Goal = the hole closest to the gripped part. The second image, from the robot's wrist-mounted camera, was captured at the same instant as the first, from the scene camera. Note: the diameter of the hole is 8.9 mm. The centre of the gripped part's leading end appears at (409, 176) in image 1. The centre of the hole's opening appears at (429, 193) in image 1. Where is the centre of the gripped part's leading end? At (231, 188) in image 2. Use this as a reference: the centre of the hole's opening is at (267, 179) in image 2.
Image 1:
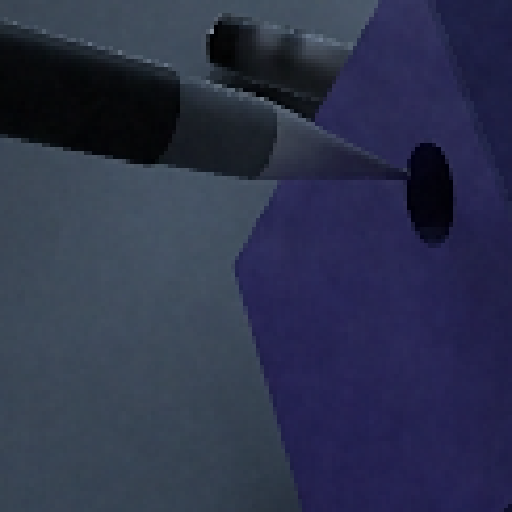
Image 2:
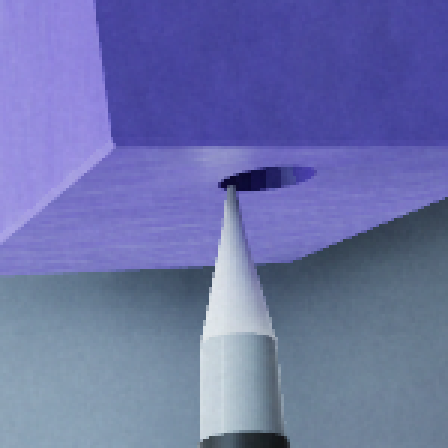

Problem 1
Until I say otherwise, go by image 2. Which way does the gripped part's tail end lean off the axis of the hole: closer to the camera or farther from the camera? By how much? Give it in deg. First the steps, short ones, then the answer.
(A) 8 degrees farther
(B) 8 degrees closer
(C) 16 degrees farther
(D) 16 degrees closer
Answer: If it were straight, the gripped part would be seen about 78° from end-on
It's seen about 62° from end-on
Its tail end leans 78 - 62 = 16° closer to the camera, so its leading end points farther from the camera
So: D

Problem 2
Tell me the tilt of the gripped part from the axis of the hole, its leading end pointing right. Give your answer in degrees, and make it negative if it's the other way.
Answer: 4
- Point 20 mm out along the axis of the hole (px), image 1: (207, 212)
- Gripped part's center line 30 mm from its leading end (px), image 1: (88, 99)
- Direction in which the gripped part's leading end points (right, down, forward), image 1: [0.83, 0.24, 0.50]
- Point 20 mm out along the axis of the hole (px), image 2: (291, 401)
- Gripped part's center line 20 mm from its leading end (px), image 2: (241, 400)
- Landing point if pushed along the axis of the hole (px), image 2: (231, 184)
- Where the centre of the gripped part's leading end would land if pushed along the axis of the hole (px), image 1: (412, 176)

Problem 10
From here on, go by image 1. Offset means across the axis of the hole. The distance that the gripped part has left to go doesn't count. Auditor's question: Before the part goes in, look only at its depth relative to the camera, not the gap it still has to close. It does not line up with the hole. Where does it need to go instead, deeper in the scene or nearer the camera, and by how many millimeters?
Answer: Nearer the camera, 2.9 mm

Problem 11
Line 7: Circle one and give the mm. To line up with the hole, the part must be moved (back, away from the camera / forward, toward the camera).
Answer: Forward, toward the camera, 2.9 mm

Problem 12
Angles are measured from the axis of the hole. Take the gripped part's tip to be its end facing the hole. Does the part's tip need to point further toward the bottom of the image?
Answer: No

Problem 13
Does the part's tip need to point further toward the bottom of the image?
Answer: No
